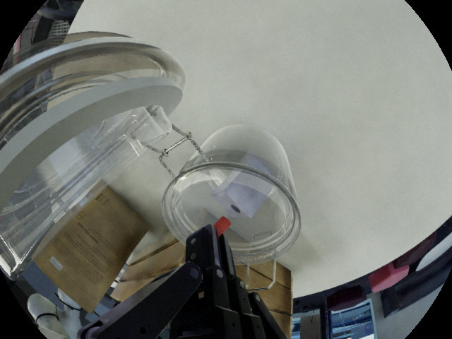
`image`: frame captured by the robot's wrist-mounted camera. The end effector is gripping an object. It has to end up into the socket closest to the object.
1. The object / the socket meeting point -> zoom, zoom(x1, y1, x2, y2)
zoom(180, 170, 280, 270)
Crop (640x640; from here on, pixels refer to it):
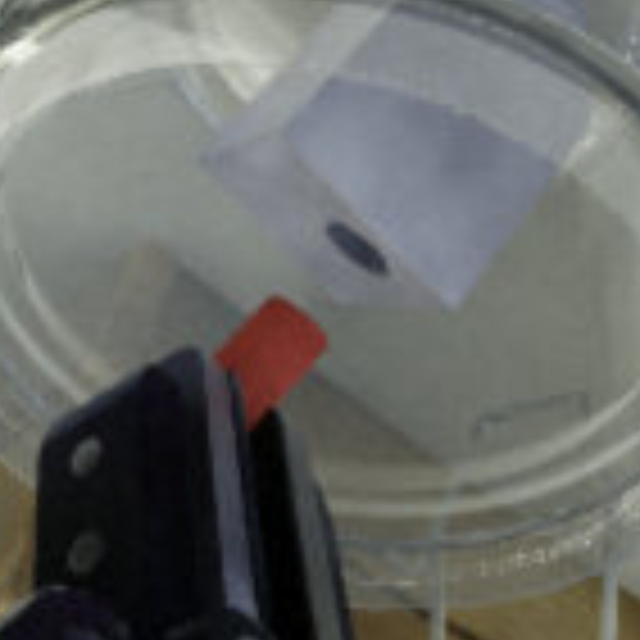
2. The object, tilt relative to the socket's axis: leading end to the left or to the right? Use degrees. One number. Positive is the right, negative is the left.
0.3
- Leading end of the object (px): (300, 319)
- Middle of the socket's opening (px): (356, 248)
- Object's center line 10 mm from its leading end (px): (246, 380)
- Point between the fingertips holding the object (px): (186, 417)
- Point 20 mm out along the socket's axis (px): (250, 373)
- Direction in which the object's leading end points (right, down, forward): [0.64, -0.65, 0.42]
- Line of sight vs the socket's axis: 72.5°
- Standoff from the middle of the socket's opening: 10.5 mm
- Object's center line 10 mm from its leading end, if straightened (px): (247, 380)
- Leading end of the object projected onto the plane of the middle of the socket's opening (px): (354, 255)
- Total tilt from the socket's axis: 0.4°
